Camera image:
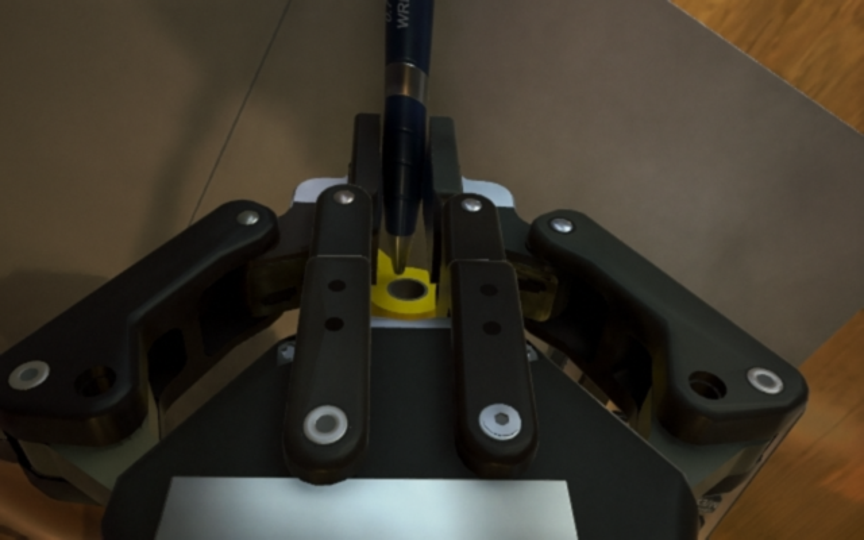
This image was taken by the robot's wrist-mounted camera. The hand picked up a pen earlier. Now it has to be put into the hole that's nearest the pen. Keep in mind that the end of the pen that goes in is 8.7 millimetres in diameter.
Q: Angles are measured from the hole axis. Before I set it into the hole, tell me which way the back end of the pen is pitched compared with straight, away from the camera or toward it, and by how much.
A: Toward the camera by 4°
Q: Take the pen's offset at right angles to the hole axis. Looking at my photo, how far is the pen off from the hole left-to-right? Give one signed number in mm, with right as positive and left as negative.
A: -3 mm
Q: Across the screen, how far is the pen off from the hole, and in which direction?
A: 3 mm to the left
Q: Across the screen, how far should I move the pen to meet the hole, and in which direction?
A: 3 mm to the right
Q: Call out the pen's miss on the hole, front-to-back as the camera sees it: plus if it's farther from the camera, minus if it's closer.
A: +4 mm
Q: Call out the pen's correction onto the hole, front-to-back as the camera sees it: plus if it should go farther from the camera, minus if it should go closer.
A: -4 mm
